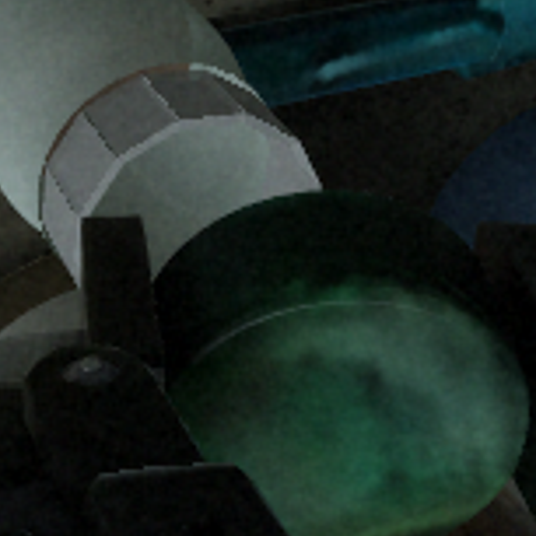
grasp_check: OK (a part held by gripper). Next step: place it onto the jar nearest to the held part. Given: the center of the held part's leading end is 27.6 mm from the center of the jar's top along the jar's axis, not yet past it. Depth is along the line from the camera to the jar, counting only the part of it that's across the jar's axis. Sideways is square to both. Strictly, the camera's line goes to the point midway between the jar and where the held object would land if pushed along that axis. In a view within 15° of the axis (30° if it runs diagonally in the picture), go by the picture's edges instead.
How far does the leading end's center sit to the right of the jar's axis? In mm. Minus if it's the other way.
3.8

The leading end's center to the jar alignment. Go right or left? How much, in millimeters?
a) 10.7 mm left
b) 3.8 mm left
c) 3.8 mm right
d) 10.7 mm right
b

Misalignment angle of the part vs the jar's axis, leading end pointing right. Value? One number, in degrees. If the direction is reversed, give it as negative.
17

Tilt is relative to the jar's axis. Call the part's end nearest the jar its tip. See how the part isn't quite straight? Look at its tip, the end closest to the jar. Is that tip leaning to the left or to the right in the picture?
Right

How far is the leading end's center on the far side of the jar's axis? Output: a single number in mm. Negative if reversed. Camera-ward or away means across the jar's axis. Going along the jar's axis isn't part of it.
-0.5

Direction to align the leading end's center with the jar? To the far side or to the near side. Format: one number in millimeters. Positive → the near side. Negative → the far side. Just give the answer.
-0.5
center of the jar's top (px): (199, 234)
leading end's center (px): (313, 333)
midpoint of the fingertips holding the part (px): (299, 288)
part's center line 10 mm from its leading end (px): (326, 393)
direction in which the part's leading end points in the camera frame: [0.02, -0.52, 0.85]
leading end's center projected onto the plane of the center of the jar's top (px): (220, 214)
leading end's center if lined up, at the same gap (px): (289, 354)
